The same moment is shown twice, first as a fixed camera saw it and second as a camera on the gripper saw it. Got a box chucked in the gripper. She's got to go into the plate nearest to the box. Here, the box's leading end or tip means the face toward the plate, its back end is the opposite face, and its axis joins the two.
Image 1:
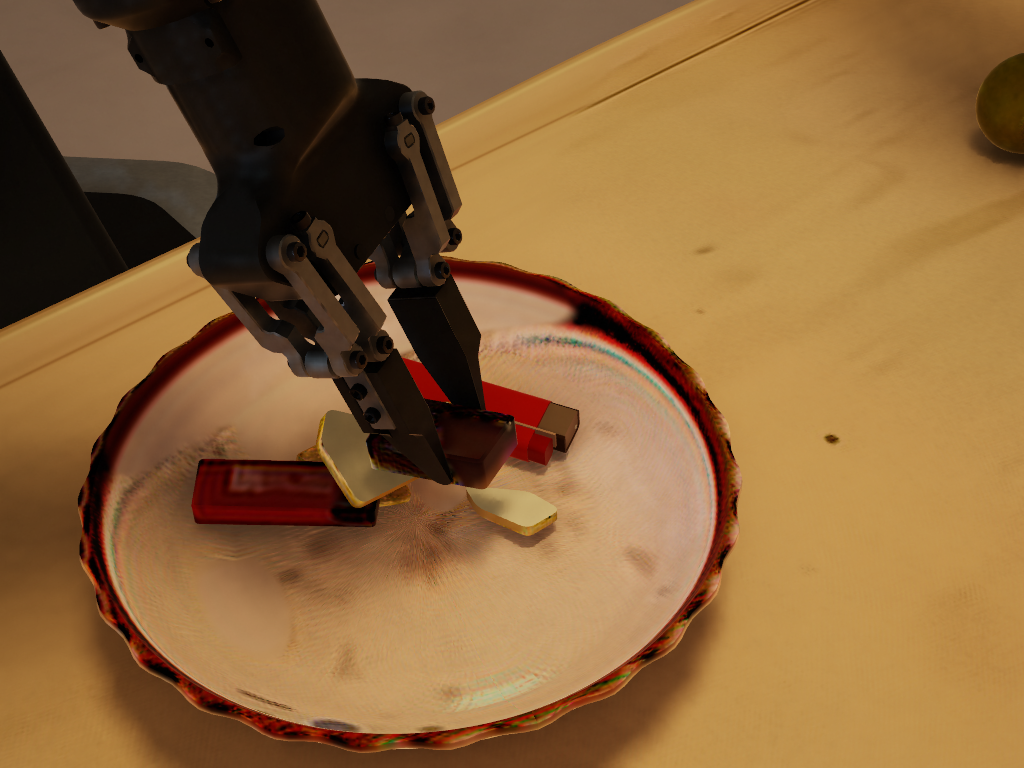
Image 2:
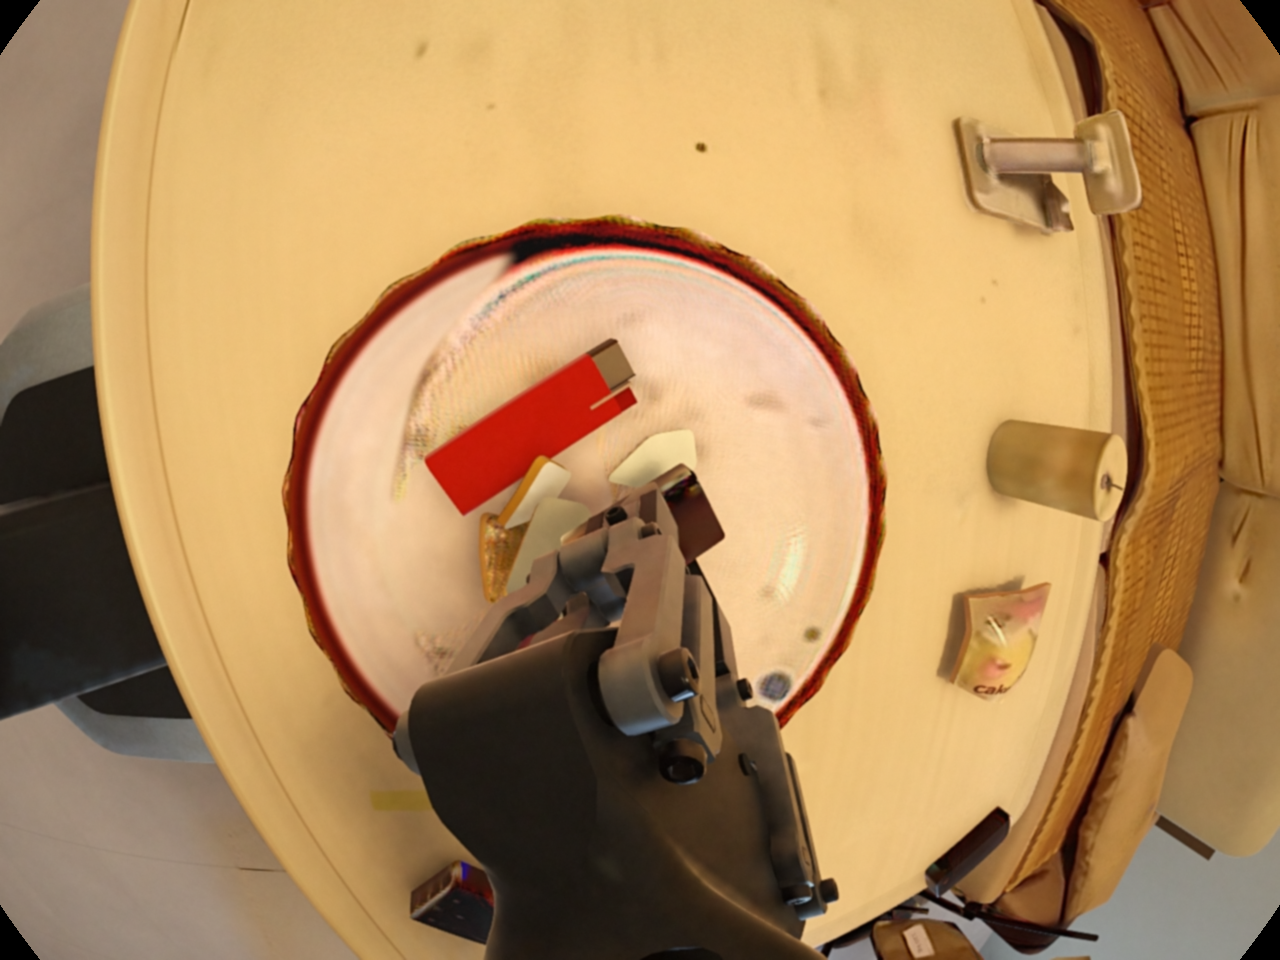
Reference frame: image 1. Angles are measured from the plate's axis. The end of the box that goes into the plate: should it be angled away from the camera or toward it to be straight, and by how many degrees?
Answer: Away from the camera, 3.8°

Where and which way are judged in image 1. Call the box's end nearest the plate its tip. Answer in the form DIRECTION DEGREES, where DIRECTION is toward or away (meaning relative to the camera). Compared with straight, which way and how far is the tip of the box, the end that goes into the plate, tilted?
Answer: toward 3.8

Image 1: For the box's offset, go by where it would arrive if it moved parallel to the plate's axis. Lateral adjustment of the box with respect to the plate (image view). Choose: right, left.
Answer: Left

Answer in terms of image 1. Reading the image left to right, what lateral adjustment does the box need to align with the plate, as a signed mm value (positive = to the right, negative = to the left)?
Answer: -10.1 mm

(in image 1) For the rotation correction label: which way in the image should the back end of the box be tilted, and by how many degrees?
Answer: Right, 5.4°

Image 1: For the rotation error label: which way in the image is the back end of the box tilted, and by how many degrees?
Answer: Left, 5.4°

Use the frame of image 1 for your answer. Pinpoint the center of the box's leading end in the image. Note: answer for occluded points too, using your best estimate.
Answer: (441, 454)

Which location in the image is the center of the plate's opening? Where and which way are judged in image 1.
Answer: (412, 463)

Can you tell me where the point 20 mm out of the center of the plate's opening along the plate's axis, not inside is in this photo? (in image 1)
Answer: (409, 421)

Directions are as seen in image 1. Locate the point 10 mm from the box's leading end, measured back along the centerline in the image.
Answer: (437, 432)

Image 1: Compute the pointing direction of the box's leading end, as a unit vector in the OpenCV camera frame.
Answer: [0.11, 0.78, 0.61]

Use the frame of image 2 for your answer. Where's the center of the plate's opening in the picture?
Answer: (623, 554)

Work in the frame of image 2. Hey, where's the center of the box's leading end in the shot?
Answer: (642, 532)

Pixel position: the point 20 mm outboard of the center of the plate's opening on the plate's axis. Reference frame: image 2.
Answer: (639, 574)

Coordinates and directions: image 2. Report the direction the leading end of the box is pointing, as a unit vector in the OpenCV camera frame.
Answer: [-0.16, -0.23, 0.96]

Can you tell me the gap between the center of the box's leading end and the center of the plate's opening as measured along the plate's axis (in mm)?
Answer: 3.9 mm

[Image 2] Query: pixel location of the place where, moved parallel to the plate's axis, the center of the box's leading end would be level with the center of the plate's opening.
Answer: (639, 529)

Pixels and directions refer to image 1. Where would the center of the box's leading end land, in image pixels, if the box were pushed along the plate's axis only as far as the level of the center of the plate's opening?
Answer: (441, 462)

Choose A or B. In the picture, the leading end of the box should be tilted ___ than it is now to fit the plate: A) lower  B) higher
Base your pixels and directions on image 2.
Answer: A

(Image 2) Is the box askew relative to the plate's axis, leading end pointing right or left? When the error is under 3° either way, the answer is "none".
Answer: right
